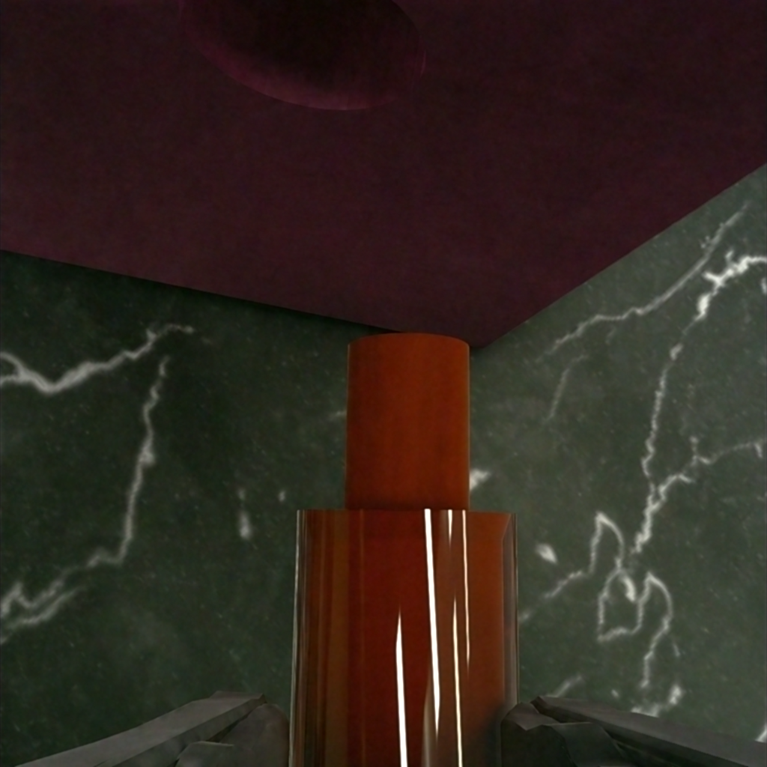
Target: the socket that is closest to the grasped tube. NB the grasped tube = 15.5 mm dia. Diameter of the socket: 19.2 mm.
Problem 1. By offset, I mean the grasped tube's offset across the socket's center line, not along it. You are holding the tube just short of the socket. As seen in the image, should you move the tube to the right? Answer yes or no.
No
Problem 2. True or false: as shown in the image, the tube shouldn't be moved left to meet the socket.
False
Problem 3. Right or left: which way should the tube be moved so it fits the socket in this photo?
left
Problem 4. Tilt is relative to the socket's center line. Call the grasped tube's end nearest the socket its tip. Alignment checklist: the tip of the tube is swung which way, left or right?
left
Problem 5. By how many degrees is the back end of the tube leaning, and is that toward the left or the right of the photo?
8°, toward the right.
